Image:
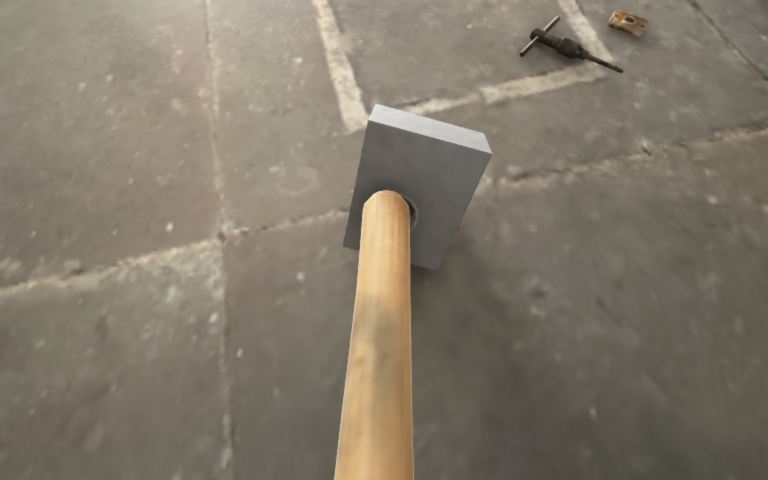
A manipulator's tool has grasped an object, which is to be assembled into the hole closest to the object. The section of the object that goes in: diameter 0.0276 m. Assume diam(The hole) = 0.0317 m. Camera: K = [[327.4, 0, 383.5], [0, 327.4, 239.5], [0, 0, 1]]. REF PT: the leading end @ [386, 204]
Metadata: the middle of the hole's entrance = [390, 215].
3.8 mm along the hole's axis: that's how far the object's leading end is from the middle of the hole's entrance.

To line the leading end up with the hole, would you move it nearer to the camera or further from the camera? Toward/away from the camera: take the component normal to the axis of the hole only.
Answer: further

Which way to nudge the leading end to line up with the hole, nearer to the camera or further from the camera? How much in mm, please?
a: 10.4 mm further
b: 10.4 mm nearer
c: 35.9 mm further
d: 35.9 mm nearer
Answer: a

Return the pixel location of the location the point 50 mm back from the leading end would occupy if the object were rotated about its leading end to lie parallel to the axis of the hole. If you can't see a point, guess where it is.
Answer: [375, 256]

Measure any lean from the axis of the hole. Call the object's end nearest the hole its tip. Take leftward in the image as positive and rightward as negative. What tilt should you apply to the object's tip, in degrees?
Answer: -8°

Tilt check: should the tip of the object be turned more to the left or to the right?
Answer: right

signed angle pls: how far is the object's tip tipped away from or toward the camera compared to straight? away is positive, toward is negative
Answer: -10°

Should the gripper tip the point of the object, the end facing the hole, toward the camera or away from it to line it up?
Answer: Away from it

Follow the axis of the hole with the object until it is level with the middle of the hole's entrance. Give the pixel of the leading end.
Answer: [386, 200]

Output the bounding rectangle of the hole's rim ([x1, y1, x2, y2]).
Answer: [366, 194, 415, 236]

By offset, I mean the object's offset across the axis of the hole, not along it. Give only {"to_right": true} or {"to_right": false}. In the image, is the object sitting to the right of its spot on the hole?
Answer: {"to_right": false}

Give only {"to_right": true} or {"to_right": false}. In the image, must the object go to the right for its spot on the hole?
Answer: {"to_right": true}

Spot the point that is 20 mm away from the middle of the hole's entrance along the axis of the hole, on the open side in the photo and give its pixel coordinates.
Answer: [387, 234]

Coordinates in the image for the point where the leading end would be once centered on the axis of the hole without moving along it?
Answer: [390, 219]

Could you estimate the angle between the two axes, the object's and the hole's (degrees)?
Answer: 12 degrees
